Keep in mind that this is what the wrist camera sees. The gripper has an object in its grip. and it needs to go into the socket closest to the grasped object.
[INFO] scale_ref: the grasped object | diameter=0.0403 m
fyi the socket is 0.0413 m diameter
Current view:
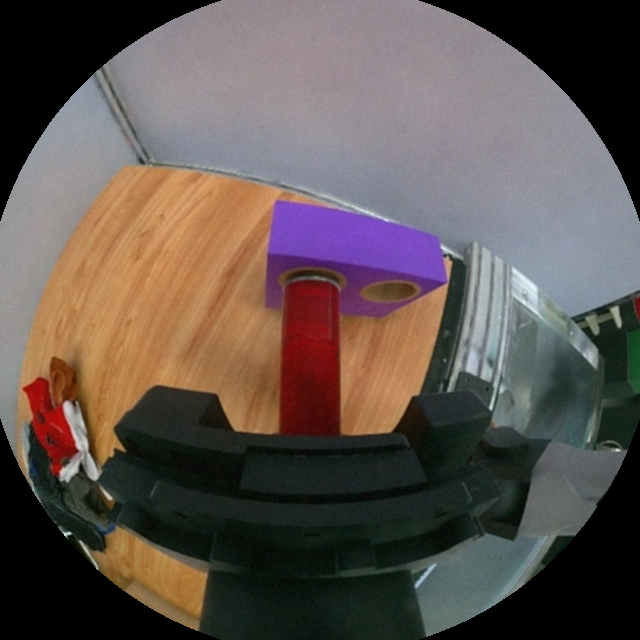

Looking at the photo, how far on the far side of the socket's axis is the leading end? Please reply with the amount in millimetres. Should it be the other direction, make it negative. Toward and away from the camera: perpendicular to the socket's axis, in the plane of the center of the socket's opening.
0
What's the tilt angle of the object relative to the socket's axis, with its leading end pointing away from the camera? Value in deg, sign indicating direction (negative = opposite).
3
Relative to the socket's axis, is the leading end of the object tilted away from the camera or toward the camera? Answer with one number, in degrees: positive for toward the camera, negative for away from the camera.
-3
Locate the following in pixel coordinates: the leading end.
[311, 288]
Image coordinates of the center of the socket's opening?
[312, 282]
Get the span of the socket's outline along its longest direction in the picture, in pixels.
58
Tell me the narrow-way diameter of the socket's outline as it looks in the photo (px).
23
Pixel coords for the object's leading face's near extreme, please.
[312, 275]
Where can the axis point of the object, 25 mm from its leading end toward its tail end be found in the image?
[310, 322]
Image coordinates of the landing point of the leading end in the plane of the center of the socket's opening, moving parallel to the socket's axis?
[311, 282]
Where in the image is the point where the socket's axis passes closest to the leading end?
[312, 289]
